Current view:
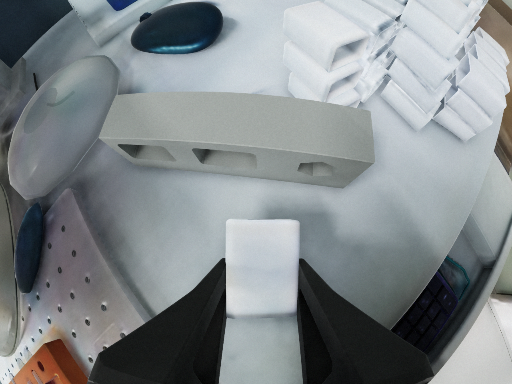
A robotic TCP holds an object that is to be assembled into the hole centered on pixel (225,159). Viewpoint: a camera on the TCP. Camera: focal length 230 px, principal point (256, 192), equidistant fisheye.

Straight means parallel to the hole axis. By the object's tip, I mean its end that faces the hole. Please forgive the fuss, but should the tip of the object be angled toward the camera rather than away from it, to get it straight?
No
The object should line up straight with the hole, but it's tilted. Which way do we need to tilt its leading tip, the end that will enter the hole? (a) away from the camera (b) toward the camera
a
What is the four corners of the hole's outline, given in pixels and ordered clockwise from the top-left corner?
(190, 147), (256, 153), (257, 169), (201, 164)
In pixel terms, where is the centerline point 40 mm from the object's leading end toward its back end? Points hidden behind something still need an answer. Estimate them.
(260, 298)
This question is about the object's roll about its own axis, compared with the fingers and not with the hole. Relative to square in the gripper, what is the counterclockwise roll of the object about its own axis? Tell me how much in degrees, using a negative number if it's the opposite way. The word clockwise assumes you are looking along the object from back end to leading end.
-6
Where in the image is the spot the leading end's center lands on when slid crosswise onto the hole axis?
(216, 215)
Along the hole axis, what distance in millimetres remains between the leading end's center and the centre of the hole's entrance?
32 mm
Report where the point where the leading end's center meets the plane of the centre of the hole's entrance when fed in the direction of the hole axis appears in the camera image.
(269, 157)
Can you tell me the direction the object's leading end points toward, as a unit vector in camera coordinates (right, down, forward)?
[0.01, -1.00, 0.08]
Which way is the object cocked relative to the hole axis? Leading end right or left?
Left
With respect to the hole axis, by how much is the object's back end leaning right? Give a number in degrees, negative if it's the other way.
7
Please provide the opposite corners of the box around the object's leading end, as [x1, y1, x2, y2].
[225, 218, 301, 220]
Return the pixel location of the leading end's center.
(261, 219)
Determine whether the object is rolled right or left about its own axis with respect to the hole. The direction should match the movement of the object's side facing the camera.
Right
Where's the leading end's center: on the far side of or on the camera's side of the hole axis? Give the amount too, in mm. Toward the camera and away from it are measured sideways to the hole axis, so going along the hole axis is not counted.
Camera's side, 12 mm
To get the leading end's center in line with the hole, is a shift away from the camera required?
Yes
